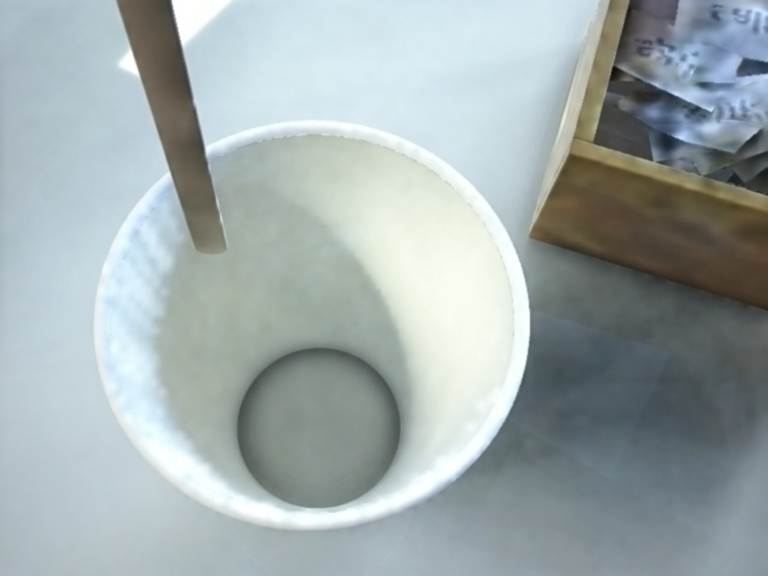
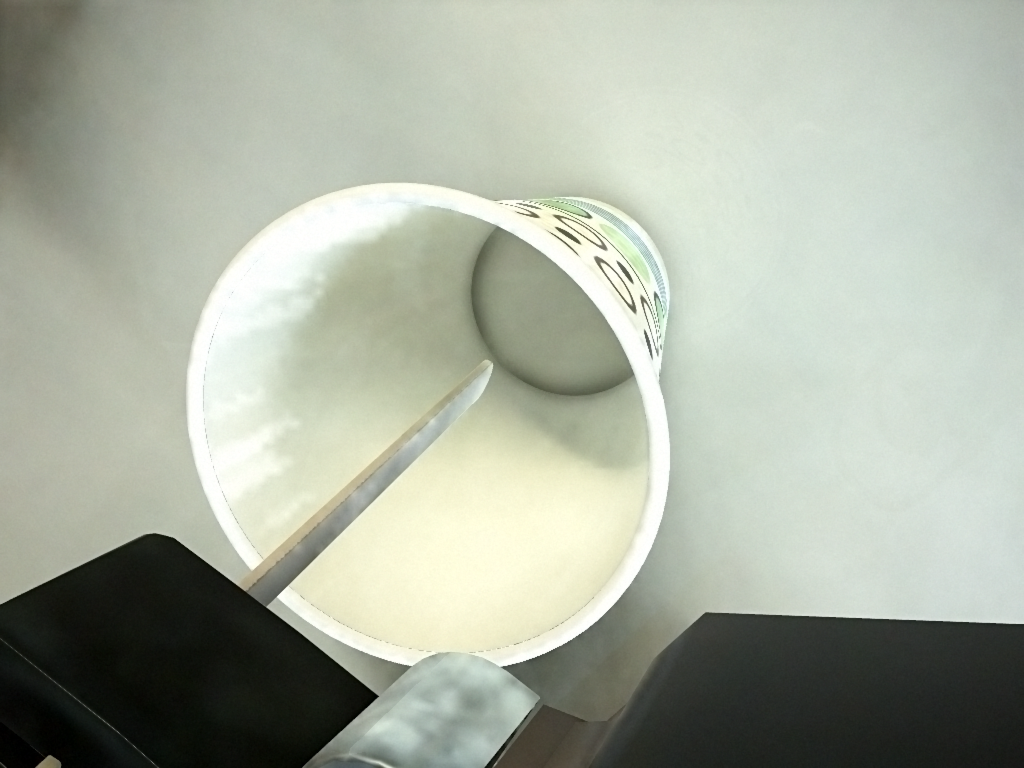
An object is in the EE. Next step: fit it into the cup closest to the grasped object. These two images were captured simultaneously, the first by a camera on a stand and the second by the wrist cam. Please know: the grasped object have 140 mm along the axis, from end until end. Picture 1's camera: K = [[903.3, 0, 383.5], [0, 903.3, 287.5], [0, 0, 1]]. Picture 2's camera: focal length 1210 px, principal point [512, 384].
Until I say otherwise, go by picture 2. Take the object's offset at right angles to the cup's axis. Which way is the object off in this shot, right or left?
It's off to the right.
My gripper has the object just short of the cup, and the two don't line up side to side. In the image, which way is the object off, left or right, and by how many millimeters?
Right, 16 mm
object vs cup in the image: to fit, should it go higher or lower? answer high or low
low
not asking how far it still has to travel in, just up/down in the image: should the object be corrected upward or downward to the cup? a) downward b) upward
a
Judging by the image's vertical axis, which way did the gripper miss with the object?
Up
